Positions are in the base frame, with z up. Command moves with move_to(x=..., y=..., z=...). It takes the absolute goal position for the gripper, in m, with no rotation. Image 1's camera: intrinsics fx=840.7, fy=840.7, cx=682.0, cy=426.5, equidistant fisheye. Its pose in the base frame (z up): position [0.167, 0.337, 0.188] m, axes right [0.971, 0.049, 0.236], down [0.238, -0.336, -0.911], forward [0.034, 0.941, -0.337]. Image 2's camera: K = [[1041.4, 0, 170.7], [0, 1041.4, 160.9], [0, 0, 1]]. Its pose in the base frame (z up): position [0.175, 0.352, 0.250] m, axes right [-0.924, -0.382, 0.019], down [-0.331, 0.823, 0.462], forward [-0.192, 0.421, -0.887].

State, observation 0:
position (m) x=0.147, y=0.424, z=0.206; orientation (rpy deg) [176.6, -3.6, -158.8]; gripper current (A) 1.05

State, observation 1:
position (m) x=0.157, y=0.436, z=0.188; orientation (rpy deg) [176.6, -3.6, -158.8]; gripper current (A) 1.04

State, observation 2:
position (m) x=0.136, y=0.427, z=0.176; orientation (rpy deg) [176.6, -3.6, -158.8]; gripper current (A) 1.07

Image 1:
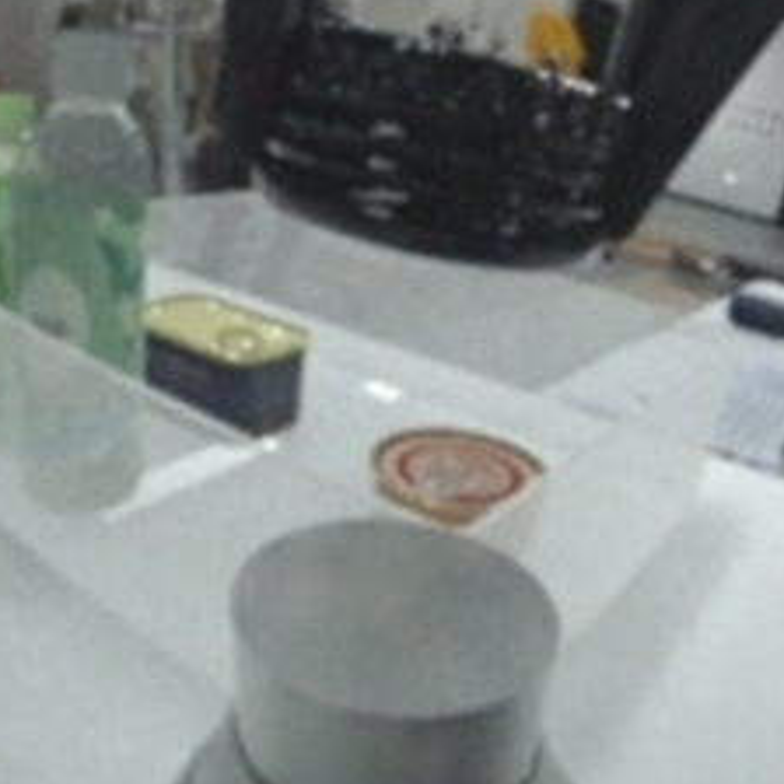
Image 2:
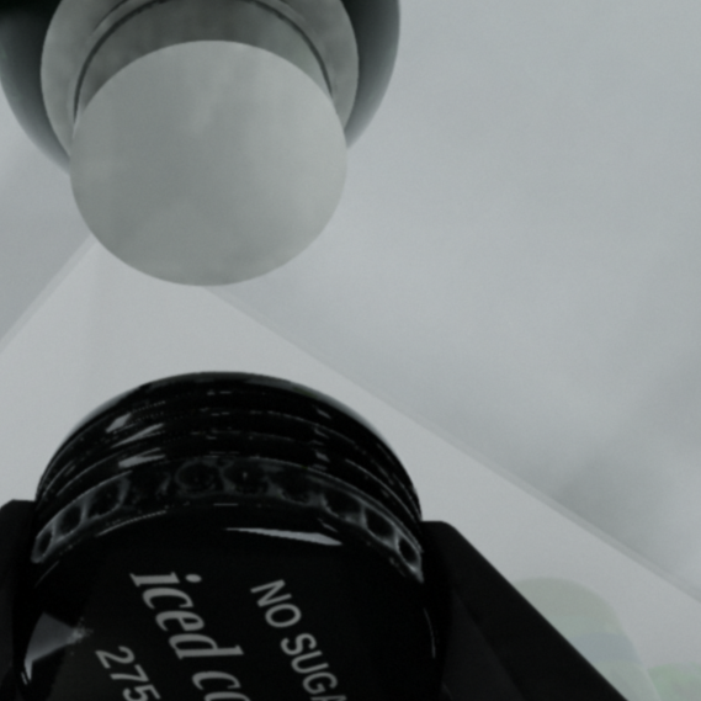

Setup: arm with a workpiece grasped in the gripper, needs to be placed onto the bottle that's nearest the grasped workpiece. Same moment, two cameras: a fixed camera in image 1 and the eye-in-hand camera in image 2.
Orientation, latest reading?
[176.6, -3.6, -158.8]

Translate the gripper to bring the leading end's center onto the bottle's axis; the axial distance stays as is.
move_to(x=0.145, y=0.407, z=0.176)

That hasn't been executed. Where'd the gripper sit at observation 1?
x=0.157, y=0.436, z=0.188

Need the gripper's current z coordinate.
0.176
